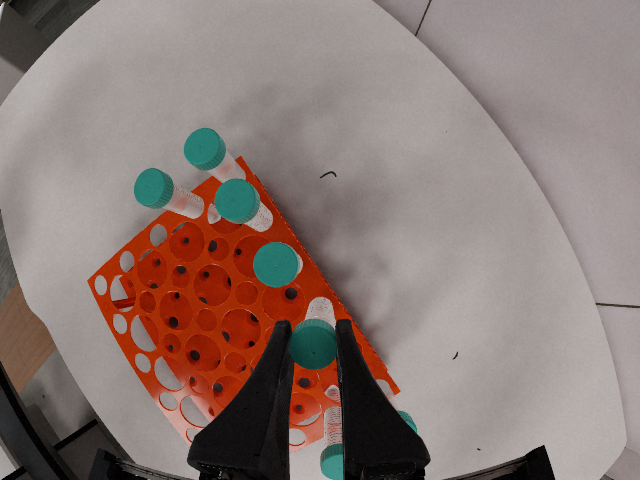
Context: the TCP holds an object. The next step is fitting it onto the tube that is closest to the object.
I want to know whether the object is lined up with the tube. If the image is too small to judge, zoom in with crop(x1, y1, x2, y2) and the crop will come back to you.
crop(270, 280, 370, 380)
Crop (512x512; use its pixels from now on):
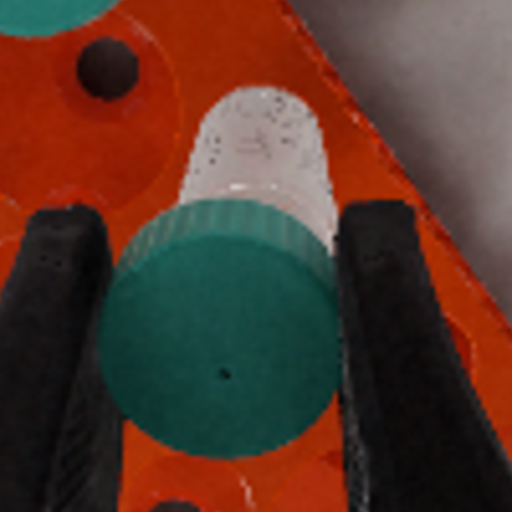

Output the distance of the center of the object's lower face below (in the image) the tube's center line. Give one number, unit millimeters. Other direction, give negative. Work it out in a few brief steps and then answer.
Leading end at (226,308), tube at (253,266)
Gap along the axis ≈ 2.1 mm
Pushed straight on, it lands at (227,302)
Its miss has a component of 36.3 px down in the image
Scale that way ≈ 10.51 px/mm
Offset = 36.3 / 10.51 = 3.5 mm
Answer: 3.5

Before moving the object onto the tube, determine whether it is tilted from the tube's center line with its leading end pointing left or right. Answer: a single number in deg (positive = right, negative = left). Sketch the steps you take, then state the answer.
Leading end at (226,308)
10 mm back along its center line: (221,350)
If it were straight, that would be at (223,339)
The difference has a component of 2.3 px left
At about 12.04 px/mm, that's 2.3 / 12.04 = 0.2 mm
Its tail end leans asin(0.2 / 10) = 1° that way, so its leading end points right
Answer: 1

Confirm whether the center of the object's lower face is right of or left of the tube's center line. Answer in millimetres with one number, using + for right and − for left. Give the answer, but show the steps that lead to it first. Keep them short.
Leading end at (226,308), tube at (253,266)
Gap along the axis ≈ 2.1 mm
Pushed straight on, it lands at (227,302)
Its miss has a component of 26.1 px left
Scale that way ≈ 11.03 px/mm
Offset = 26.1 / 11.03 = 2.4 mm
Answer: -2.4

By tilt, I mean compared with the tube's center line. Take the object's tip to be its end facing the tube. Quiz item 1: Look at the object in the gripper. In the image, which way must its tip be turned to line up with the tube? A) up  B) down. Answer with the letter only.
B

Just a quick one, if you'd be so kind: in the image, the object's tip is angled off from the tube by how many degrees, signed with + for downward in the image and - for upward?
-6°

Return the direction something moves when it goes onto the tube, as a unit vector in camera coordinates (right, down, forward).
[0.01, 0.07, 1.00]

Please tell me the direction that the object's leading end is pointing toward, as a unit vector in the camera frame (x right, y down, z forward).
[0.03, -0.02, 1.00]

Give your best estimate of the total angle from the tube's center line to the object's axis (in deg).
6 degrees

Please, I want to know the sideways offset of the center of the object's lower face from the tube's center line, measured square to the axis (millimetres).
4.2 mm
